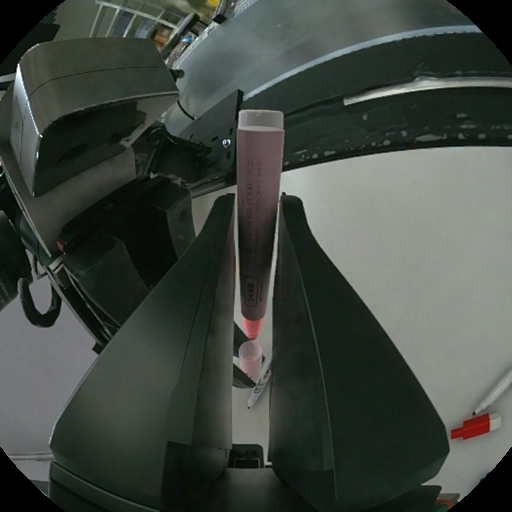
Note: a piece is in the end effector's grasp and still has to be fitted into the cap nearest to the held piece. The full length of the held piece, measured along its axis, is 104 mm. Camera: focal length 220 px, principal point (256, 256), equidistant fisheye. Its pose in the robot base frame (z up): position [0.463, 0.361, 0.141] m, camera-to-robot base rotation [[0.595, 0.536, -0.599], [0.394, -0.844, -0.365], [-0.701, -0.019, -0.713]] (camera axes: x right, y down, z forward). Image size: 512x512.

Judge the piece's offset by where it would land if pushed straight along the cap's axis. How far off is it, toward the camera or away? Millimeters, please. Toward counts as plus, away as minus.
-5.6 mm
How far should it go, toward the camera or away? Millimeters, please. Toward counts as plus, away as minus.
+5.6 mm
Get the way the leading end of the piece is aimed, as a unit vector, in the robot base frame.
[0.01, -0.89, -0.45]
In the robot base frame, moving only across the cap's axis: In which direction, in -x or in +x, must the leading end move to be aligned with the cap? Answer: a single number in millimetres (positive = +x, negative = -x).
4.1
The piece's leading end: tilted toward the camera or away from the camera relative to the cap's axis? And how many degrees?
1° toward
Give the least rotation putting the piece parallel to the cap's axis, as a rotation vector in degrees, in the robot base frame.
[1, 0, -1]
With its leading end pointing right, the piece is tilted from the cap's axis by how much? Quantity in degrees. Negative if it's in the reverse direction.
0
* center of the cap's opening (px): (250, 351)
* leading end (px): (252, 339)
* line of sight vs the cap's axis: 24°
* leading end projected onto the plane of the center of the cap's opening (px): (252, 342)
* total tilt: 1°
